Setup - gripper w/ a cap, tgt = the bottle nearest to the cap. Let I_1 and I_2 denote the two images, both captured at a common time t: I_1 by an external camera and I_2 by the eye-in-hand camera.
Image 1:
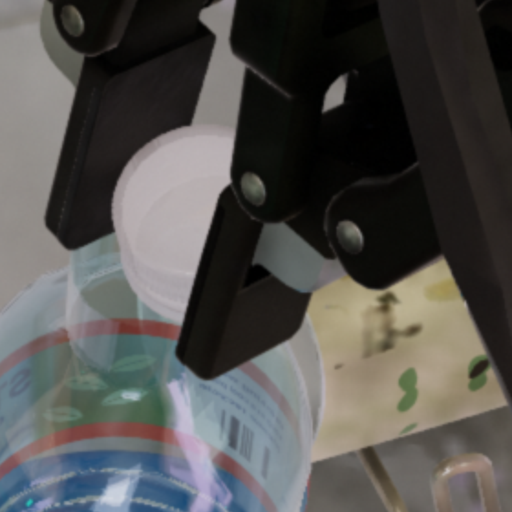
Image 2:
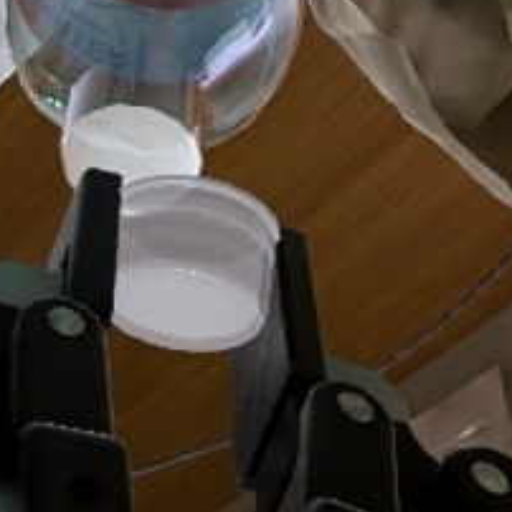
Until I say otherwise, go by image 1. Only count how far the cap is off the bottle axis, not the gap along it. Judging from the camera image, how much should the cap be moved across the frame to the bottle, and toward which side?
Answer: 10.0 mm toward the left
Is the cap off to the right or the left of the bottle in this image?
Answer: The right
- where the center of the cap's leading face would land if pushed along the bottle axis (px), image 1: [206, 297]
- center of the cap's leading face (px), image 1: [211, 243]
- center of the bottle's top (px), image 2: [130, 161]
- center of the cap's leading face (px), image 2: [192, 225]
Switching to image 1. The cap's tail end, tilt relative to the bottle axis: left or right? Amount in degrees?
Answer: left, 10°
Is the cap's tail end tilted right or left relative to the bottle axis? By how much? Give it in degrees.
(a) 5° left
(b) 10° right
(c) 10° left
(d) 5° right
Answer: c
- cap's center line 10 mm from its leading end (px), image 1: [202, 213]
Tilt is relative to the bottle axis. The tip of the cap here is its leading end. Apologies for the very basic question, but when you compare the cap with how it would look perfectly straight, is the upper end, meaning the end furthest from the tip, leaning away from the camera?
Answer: No
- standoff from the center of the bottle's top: 14.1 mm
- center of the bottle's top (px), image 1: [145, 265]
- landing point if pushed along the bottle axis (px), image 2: [196, 165]
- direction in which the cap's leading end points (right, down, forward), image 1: [0.22, 0.42, 0.88]
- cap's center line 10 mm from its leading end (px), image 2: [183, 281]
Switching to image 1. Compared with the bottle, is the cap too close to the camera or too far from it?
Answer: Too close
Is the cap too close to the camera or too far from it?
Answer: Too close
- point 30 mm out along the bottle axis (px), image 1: [153, 146]
